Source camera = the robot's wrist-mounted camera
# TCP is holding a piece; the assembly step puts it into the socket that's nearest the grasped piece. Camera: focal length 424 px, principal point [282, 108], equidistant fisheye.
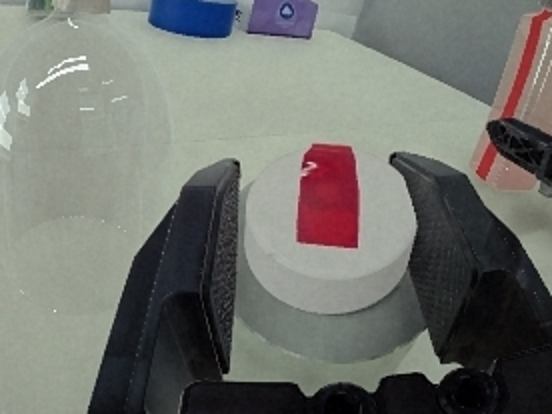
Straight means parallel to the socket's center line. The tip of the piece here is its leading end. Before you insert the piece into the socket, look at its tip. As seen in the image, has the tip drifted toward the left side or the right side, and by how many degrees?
The right side, 3 degrees
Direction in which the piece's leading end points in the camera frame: [0.01, 0.80, 0.60]
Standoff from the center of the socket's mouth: 1.1 cm
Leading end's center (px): [328, 239]
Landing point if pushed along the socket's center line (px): [323, 261]
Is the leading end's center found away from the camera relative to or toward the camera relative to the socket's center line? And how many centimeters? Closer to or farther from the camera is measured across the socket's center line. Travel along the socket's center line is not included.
Toward, 0.6 cm
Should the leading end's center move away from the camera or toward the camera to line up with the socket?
Away
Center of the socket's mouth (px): [335, 246]
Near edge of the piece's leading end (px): [308, 312]
